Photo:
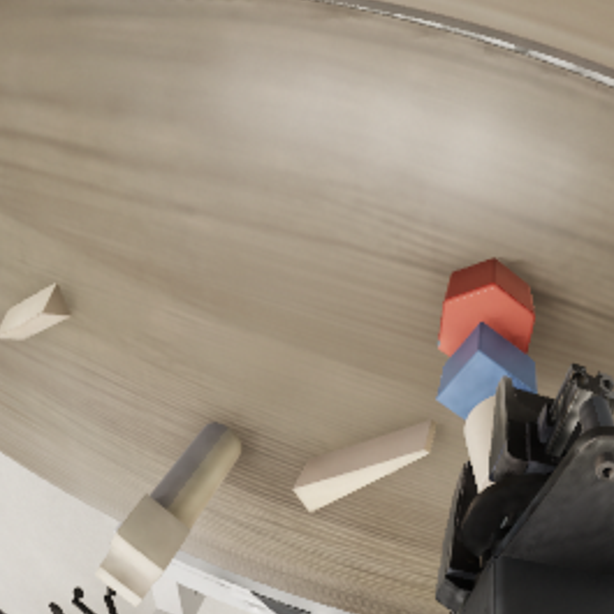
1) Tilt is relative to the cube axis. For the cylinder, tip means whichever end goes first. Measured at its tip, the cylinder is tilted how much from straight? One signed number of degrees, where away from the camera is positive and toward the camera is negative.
-5°

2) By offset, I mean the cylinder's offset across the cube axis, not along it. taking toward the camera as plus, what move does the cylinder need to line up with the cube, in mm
-3.7 mm

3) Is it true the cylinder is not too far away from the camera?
Yes

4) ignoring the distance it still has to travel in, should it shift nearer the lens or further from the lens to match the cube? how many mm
further from the lens, 3.7 mm

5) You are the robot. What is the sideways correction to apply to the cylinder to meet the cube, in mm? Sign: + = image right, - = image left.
-7.3 mm

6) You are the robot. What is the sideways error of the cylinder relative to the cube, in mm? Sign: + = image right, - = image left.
+7.3 mm

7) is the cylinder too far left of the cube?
no

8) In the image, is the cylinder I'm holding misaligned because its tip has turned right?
No

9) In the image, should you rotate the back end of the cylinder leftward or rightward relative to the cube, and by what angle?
Leftward, 13°
